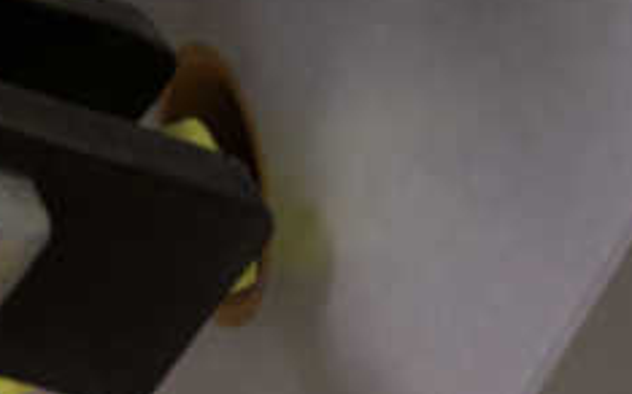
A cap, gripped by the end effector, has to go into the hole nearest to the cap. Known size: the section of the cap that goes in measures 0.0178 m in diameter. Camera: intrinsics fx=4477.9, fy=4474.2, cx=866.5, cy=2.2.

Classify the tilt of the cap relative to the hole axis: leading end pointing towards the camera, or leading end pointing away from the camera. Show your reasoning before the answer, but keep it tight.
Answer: If it were straight, the cap would be seen about 69° from end-on
It's seen about 77° from end-on
Its tail end leans 77 - 69 = 8° away from the camera, so its leading end points towards the camera
=> Towards
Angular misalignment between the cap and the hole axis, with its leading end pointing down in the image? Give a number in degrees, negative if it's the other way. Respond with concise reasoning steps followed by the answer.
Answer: Leading end at (221, 201)
10 mm back along its center line: (109, 243)
If it were straight, that would be at (108, 218)
The difference has a component of 24.2 px down in the image
At about 12.13 px/mm, that's 24.2 / 12.13 = 2.0 mm
Its tail end leans asin(2.0 / 10) = 12° that way, so its leading end points up in the image
=> -12
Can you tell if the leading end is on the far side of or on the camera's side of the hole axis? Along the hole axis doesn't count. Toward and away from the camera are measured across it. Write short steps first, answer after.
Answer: Leading end at (221, 201), hole at (212, 185)
Gap along the axis ≈ 4.3 mm
Pushed straight in, it lands at (268, 193)
Its miss has a component of 54.0 px towards the camera
Scale that way ≈ 4.39 px/mm
Offset = 54.0 / 4.39 = 12.3 mm
=> Camera's side
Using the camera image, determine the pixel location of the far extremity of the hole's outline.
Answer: (167, 192)
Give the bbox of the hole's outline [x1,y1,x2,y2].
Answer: [164, 60, 263, 310]
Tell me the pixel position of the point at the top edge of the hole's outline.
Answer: (193, 59)
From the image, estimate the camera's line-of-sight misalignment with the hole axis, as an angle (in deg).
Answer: 69
